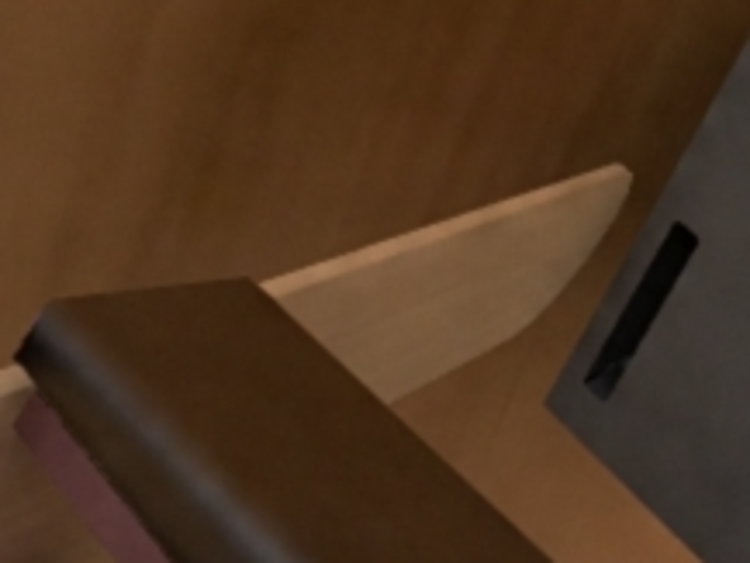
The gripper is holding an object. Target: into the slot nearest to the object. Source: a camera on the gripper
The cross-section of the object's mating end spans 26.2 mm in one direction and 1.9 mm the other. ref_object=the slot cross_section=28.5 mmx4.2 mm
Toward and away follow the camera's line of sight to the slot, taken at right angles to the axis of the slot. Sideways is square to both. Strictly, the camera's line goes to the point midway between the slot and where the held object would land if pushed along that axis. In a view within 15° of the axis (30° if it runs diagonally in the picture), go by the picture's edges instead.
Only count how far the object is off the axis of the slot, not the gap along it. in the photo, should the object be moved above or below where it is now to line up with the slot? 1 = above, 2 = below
2

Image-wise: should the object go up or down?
Down

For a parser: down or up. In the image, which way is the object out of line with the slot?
up

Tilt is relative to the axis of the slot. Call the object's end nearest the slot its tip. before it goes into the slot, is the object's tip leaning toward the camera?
no

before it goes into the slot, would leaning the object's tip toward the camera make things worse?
no

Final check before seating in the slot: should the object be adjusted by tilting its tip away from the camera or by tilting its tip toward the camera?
It should be adjusted by tilting its tip 17° toward the camera.
